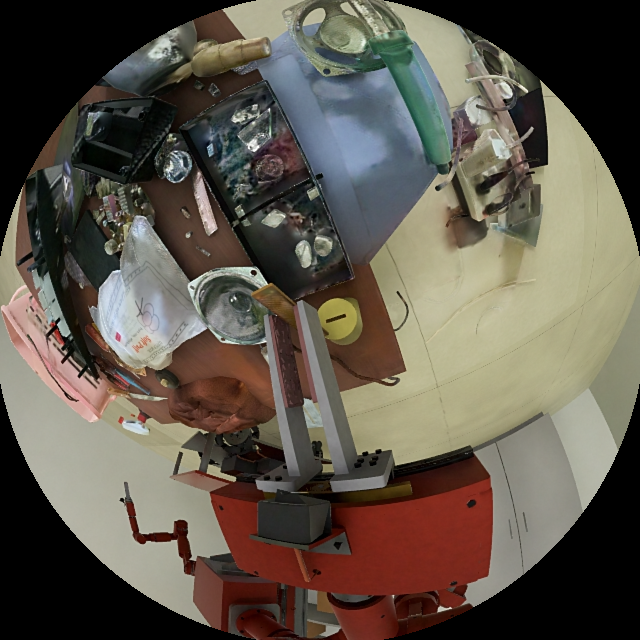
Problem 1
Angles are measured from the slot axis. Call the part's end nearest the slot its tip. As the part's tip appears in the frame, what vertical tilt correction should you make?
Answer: Tip tilted up

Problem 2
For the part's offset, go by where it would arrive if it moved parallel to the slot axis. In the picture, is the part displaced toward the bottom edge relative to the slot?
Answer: Yes

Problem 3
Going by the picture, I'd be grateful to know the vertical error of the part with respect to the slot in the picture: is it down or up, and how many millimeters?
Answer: Down, 14.9 mm

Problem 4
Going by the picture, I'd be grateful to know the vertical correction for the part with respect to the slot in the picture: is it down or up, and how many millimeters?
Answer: Up, 14.9 mm

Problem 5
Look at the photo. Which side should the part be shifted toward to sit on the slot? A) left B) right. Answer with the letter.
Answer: B

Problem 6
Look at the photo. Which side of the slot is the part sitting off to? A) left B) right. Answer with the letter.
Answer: A

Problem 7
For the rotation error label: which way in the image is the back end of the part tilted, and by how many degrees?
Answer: Left, 7°

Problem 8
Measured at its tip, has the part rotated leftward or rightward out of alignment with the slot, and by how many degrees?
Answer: Rightward, 7°

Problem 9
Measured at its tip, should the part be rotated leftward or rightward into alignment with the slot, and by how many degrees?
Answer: Leftward, 7°
